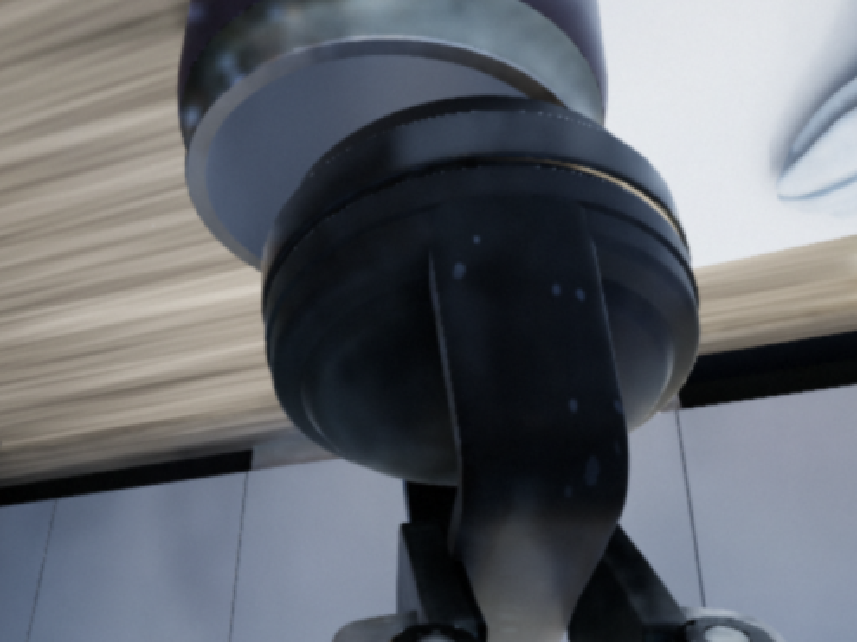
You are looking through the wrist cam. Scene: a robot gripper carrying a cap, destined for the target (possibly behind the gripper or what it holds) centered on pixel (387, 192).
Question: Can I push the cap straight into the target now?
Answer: Not yet. Tilt the cap's tail end 5° left and 5° to the far side, pivoting on its leading end. Move the cap 14.5 mm left and 6.5 mm to the near side. Then slide it straight in.
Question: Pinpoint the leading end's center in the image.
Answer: (463, 235)
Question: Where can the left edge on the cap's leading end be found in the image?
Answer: (283, 248)
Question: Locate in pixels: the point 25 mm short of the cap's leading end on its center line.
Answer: (478, 339)
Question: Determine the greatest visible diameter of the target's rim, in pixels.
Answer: 369
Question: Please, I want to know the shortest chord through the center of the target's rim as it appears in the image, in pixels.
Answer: 239
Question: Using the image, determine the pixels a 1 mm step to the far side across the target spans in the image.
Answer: 3.4
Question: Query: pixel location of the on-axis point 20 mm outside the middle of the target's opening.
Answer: (385, 277)
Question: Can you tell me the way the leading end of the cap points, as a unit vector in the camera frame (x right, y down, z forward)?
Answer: [-0.03, -0.79, 0.62]
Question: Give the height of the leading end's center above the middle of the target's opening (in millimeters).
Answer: 5.7
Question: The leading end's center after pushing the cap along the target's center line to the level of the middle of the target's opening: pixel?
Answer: (462, 212)
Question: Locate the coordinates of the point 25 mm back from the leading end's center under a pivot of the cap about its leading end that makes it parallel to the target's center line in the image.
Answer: (465, 346)
